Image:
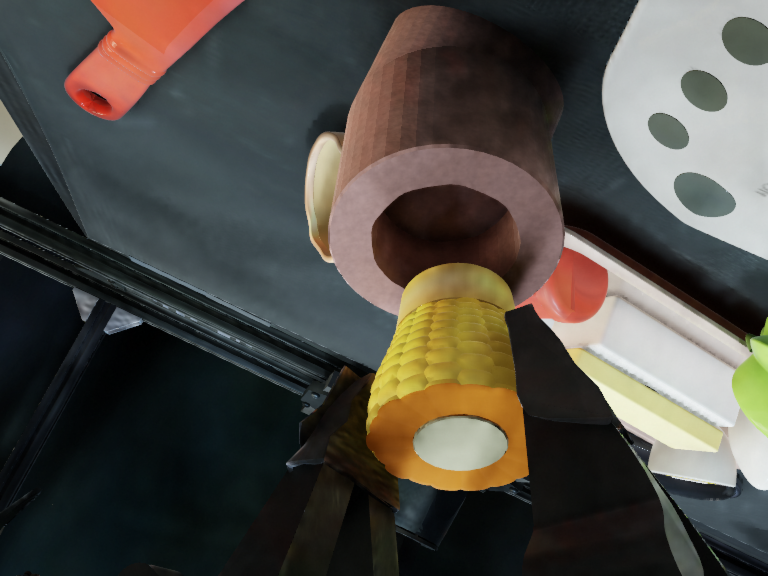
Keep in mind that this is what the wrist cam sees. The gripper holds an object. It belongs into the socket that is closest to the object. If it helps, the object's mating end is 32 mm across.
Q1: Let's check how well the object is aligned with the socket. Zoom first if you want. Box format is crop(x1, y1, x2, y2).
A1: crop(270, 60, 700, 490)
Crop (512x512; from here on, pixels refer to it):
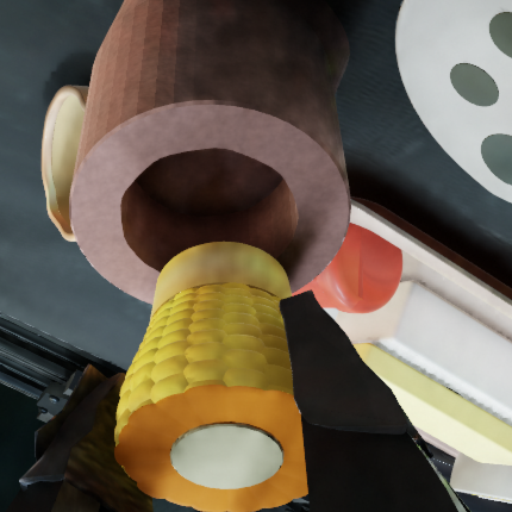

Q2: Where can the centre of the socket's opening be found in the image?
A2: (208, 220)

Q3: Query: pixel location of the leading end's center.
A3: (222, 288)

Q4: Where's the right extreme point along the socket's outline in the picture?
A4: (298, 220)

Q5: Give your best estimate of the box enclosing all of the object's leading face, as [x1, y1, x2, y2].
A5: [156, 239, 289, 332]

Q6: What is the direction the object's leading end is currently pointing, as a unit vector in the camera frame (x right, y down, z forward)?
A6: [0.05, -0.70, 0.71]

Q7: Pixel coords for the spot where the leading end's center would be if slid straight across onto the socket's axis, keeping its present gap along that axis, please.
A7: (208, 224)

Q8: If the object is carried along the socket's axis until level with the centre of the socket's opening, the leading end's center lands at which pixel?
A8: (222, 283)

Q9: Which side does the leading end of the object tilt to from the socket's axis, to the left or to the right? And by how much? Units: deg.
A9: 1 deg left

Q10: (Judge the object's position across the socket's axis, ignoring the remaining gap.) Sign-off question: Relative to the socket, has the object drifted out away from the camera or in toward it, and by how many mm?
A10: Out away from the camera, 16.6 mm

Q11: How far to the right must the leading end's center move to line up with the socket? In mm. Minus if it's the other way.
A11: -2.8

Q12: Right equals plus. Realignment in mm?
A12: -2.8 mm
